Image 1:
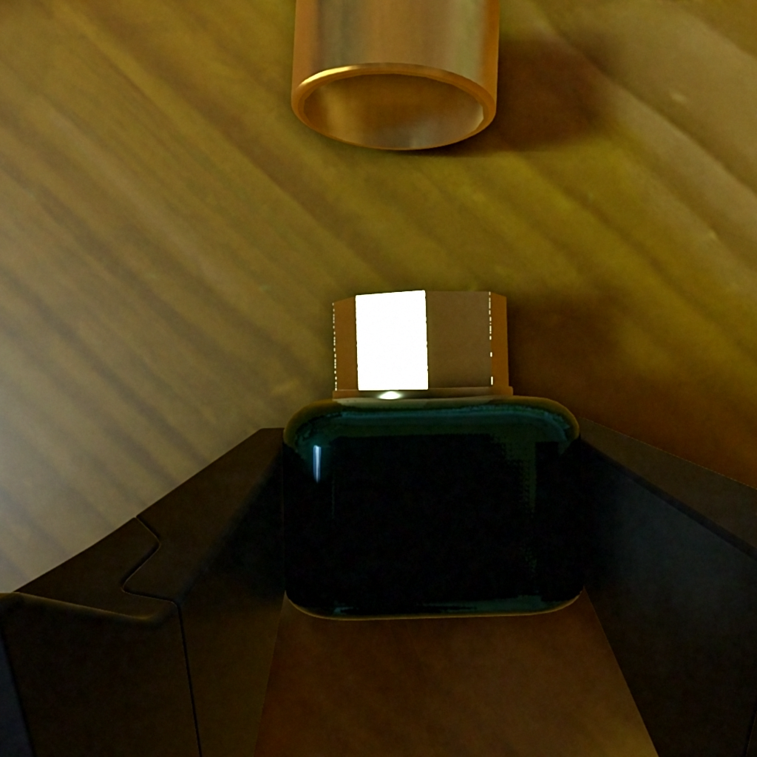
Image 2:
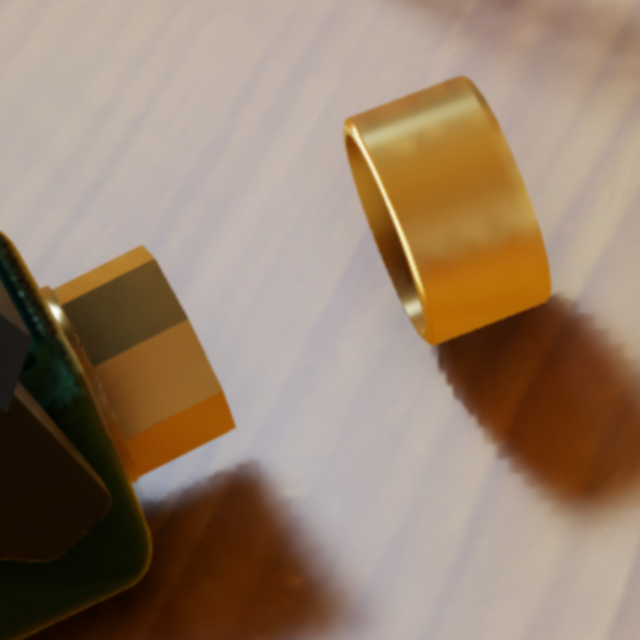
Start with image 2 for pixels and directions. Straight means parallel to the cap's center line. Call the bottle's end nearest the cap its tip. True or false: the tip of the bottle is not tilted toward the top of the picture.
False
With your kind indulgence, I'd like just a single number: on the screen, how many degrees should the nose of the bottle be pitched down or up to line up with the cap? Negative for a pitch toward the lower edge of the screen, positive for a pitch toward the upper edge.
-4°
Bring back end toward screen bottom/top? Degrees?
Toward screen top, 4°
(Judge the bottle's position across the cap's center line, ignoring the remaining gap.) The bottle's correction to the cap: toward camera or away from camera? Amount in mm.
Away from camera, 4.1 mm.
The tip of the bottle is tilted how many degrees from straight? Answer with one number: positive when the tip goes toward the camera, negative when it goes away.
-2°
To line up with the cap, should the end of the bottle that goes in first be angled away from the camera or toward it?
toward
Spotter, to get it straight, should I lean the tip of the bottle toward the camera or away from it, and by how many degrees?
Toward the camera, 2°
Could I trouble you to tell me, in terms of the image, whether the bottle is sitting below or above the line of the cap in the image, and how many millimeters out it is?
Below, 3.1 mm
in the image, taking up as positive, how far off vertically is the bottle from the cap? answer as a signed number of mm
-3.1 mm
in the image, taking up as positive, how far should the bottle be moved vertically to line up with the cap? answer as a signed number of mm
+3.1 mm
